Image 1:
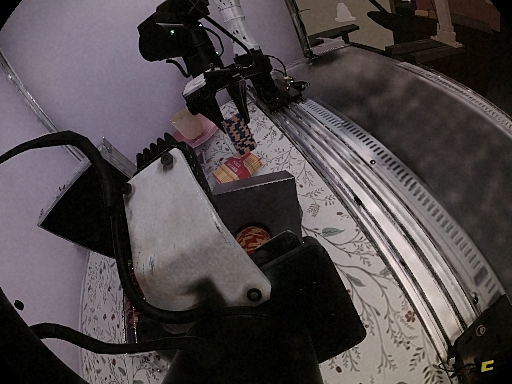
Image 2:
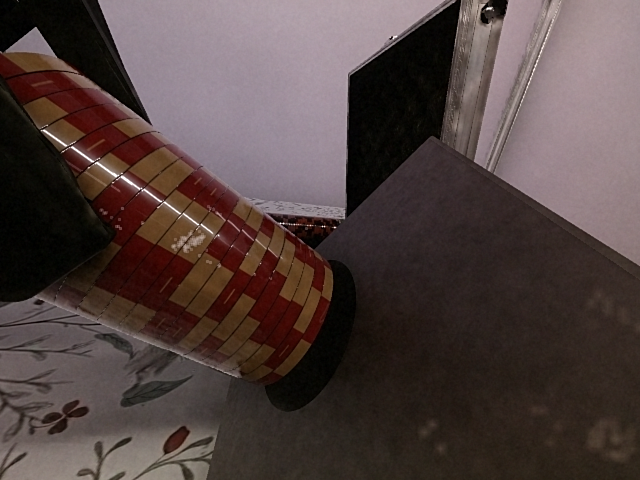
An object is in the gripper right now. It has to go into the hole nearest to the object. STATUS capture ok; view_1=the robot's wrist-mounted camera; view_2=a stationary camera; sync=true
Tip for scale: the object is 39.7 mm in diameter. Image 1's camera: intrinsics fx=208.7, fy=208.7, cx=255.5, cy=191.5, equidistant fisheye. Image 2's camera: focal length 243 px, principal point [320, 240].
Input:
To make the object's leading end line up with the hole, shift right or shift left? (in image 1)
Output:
Right

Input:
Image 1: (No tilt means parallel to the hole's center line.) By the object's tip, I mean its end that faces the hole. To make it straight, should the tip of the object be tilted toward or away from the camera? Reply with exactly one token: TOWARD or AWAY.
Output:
TOWARD

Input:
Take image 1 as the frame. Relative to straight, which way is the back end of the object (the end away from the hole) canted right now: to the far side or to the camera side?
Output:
Camera side

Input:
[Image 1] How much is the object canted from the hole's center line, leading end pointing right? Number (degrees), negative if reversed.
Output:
2

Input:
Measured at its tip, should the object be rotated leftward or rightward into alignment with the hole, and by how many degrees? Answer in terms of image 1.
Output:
Leftward, 2°

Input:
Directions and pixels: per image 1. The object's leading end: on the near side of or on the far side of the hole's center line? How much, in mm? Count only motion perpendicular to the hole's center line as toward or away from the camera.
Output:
Near side, 0.7 mm

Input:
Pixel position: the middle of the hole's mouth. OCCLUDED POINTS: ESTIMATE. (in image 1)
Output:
[253, 240]

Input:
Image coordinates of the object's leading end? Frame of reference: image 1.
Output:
[253, 243]

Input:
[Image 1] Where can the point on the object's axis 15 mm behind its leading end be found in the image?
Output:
[253, 249]

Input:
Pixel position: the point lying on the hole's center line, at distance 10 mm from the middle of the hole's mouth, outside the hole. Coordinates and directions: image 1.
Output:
[254, 244]

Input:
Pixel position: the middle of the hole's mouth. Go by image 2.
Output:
[303, 324]

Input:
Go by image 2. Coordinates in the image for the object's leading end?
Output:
[285, 312]

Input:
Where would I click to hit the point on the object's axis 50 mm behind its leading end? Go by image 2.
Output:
[105, 207]

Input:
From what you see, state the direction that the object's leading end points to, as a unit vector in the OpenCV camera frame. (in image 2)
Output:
[0.71, 0.57, 0.41]

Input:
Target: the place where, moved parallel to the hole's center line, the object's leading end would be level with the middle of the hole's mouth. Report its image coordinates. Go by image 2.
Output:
[305, 321]

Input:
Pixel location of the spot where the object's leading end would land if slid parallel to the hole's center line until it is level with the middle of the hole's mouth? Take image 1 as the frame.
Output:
[252, 240]
